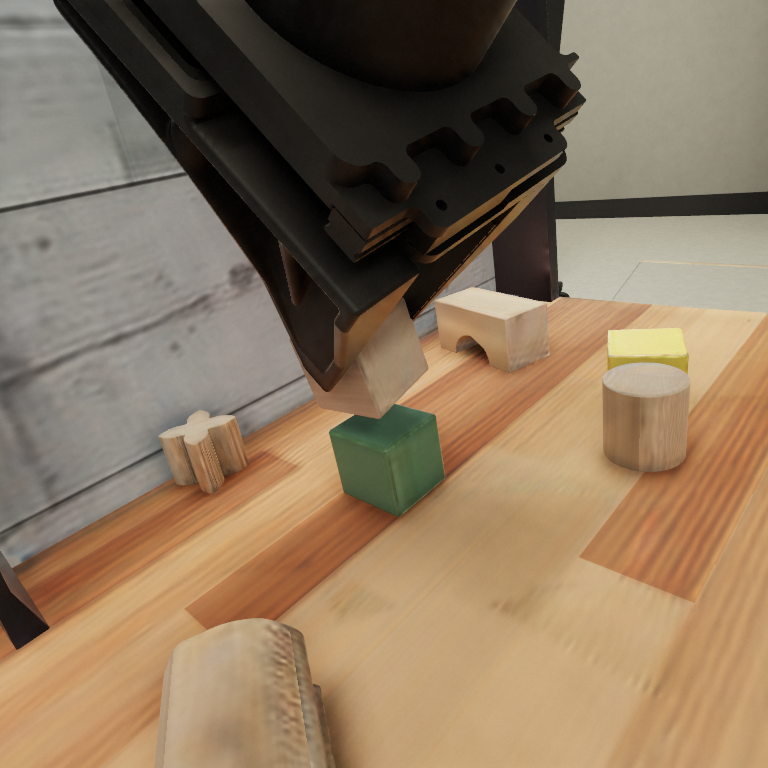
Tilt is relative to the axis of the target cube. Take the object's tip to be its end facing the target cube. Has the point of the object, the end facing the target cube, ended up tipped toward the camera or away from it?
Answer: Away from it
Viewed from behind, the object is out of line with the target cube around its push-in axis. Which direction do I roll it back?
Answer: Clockwise
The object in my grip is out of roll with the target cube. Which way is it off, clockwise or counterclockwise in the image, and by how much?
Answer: Counterclockwise, by 4°.
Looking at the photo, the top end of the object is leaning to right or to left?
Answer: left
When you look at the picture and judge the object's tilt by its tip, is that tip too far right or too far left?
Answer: The tip is too far right.
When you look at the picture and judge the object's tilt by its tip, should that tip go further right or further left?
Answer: The tip should go further left.
